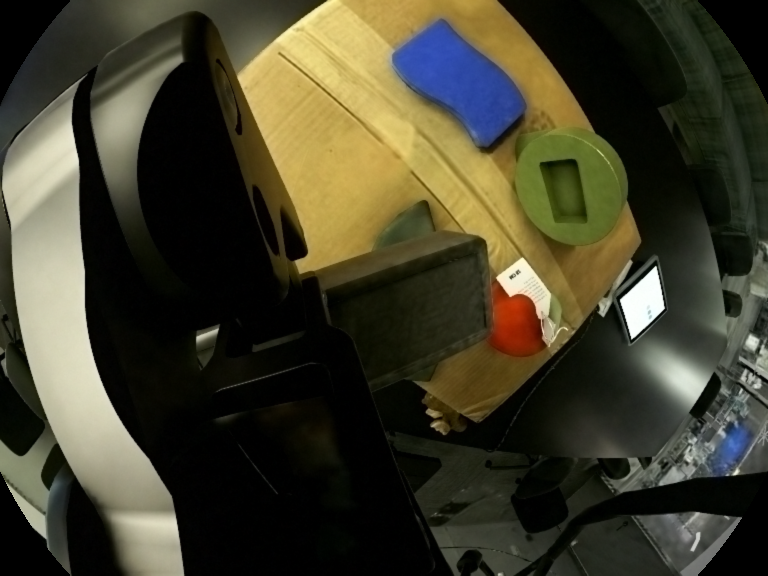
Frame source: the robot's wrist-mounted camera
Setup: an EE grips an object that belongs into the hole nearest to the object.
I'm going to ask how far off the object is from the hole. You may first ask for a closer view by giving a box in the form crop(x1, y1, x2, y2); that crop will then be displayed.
crop(230, 160, 640, 570)
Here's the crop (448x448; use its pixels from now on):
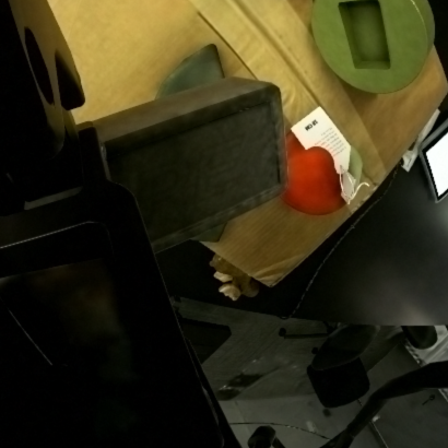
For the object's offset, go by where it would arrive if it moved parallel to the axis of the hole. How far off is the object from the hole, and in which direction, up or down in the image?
2.2 mm up
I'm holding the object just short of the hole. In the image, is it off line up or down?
up
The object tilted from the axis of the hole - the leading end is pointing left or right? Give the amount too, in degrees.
16° right
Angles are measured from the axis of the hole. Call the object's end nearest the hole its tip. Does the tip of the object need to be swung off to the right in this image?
No.
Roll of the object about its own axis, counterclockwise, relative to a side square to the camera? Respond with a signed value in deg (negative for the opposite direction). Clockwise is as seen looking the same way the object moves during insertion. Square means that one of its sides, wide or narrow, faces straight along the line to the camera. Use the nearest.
-27
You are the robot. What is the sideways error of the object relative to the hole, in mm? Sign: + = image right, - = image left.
+1.3 mm
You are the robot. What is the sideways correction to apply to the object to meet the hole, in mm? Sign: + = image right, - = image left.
-1.3 mm
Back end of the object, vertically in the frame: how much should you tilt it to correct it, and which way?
2°, down
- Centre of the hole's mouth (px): (365, 35)
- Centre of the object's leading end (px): (266, 131)
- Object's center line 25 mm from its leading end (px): (218, 151)
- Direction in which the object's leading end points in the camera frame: [0.91, -0.34, 0.26]
